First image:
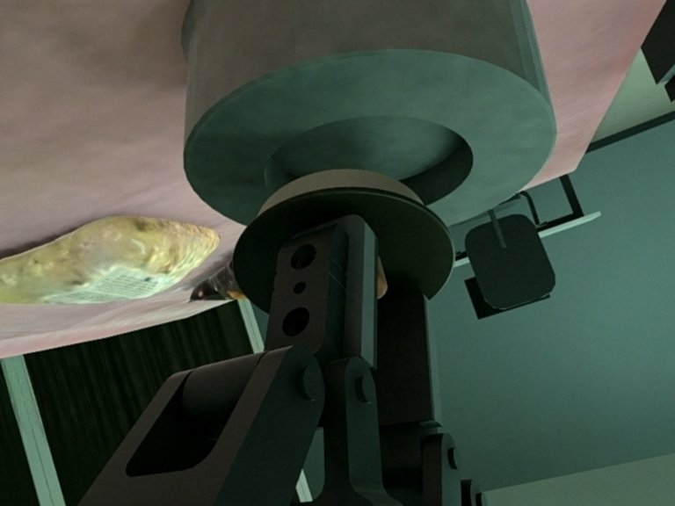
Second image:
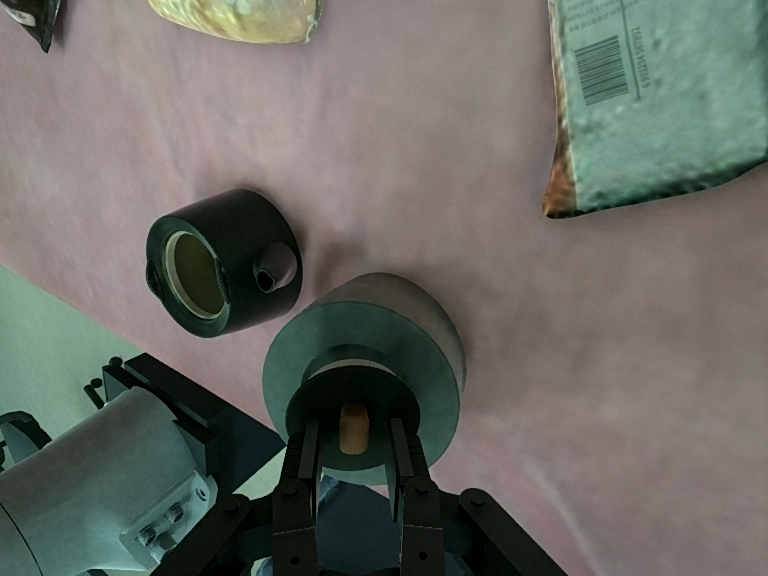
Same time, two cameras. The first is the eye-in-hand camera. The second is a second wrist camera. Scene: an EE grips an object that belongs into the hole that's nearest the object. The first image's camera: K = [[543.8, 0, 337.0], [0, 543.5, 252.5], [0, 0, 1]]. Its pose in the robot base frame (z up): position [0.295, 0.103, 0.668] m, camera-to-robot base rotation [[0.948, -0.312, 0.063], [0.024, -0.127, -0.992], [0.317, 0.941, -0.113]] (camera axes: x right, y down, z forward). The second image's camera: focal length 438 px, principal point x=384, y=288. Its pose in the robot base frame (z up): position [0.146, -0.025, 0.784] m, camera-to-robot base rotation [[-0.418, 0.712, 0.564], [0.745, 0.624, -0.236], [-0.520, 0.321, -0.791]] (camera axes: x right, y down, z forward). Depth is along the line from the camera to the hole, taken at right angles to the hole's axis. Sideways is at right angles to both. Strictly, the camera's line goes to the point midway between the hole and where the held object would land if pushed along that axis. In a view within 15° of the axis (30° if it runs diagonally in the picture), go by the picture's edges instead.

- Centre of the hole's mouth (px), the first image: x=368, y=176
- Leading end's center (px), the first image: x=341, y=233
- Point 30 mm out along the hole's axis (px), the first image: x=376, y=272
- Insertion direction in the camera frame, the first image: [-0.06, -0.93, 0.35]
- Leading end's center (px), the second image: x=353, y=402
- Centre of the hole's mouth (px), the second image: x=356, y=398
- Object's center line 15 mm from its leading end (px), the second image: x=353, y=424
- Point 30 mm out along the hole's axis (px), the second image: x=338, y=432
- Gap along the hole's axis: 17 mm
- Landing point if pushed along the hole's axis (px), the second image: x=362, y=385
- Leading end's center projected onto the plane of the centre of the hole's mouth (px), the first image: x=338, y=180

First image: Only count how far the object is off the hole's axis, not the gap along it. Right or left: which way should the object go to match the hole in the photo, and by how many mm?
Right, 9 mm

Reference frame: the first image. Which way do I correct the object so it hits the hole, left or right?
right

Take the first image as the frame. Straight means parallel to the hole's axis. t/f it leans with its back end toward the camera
true

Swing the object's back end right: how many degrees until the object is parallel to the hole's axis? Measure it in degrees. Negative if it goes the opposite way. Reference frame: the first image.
-0.8

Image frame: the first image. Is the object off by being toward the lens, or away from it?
Away from the lens, 1 mm.

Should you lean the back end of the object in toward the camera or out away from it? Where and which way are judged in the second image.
toward
